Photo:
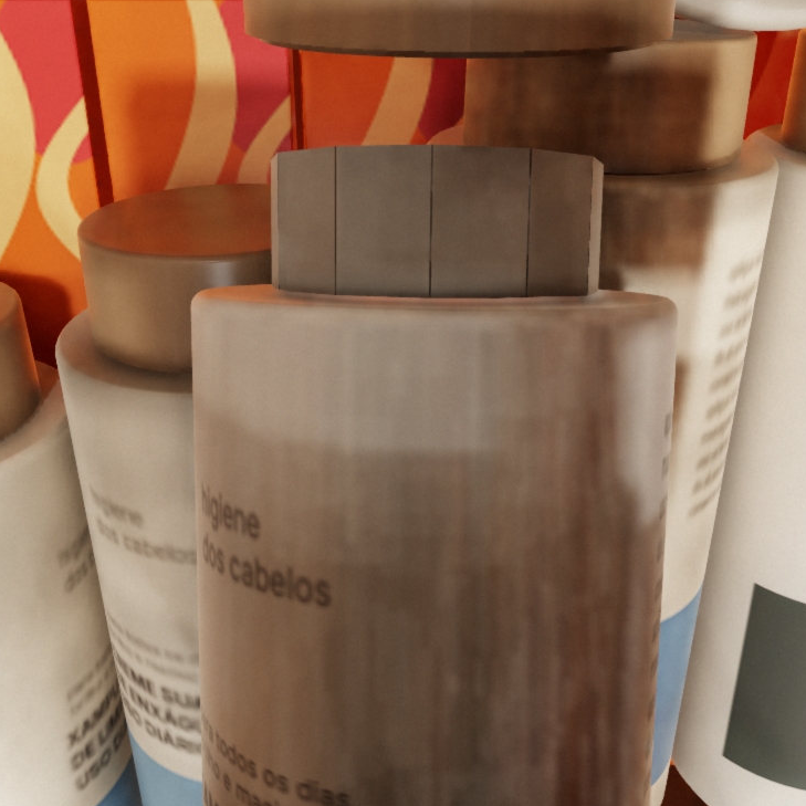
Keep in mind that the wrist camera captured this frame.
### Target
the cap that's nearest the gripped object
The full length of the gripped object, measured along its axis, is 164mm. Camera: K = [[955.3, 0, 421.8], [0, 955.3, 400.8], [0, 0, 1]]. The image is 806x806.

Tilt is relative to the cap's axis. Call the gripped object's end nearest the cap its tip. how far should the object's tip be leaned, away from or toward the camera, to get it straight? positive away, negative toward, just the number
-16°

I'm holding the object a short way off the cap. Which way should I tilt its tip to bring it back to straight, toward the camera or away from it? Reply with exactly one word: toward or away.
toward

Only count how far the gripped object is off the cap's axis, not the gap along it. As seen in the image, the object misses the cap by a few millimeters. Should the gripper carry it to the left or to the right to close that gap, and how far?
To the right, 2.2 mm

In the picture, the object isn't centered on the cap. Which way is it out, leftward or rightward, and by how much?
Leftward, 2.2 mm

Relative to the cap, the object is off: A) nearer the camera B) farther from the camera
B

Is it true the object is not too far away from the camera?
No
